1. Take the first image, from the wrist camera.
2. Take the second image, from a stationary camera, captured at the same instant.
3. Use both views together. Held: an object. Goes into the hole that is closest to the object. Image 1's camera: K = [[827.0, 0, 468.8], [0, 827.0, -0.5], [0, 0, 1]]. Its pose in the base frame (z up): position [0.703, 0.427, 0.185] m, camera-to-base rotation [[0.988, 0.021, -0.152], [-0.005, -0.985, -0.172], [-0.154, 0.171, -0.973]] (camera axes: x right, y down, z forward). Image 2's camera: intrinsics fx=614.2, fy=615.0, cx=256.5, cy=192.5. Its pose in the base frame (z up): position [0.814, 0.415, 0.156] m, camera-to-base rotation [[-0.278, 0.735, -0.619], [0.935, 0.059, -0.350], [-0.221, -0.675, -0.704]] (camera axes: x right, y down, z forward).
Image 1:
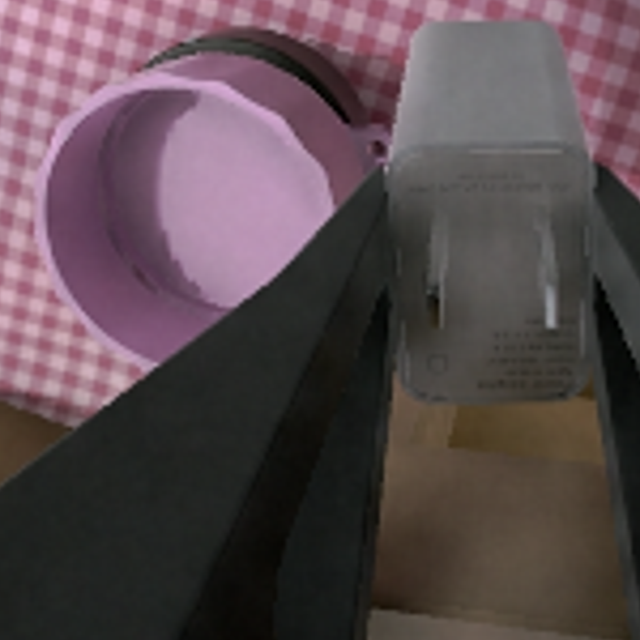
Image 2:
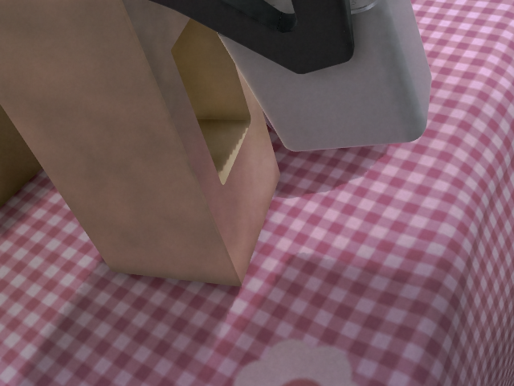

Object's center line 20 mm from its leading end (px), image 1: x=489, y=190
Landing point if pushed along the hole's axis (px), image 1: x=491, y=366
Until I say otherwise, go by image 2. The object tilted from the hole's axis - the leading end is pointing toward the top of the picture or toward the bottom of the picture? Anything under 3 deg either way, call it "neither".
Down
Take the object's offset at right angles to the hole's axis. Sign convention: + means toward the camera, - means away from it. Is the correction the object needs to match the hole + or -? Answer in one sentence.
The correction is +.
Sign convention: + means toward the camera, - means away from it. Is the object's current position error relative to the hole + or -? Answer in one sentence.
The error is -.
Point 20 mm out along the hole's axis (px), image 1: x=525, y=244
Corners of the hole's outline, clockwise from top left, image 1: x=461, y=279, x=610, y=290, x=616, y=465, x=409, y=444
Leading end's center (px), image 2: x=261, y=67
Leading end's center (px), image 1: x=491, y=298
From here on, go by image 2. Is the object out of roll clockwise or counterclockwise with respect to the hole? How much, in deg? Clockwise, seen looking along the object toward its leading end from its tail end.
8 deg counterclockwise
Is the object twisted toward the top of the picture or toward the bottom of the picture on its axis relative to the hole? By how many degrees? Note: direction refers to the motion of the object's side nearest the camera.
8 deg down
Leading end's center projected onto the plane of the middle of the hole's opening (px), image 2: x=219, y=67
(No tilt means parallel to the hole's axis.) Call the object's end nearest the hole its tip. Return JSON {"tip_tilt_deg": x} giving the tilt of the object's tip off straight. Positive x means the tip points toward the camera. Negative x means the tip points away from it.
{"tip_tilt_deg": -6}
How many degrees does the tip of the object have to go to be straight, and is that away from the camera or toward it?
6°, toward the camera
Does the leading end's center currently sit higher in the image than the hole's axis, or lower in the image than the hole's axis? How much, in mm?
6.2 mm higher
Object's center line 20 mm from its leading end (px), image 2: x=331, y=56
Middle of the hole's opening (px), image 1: x=525, y=355
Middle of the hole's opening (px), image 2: x=217, y=90
